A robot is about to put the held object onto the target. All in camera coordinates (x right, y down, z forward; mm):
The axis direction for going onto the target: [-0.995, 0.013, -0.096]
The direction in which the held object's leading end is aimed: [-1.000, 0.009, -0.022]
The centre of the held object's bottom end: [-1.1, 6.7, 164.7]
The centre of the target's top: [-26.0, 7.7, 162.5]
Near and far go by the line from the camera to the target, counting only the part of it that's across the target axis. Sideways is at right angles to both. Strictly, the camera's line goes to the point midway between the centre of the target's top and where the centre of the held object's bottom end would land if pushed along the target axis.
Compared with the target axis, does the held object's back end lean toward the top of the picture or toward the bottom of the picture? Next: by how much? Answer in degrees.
0 degrees

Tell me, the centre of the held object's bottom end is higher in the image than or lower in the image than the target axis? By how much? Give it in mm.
higher, 0.7 mm

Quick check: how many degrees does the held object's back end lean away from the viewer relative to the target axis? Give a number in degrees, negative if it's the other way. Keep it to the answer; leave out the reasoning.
-4
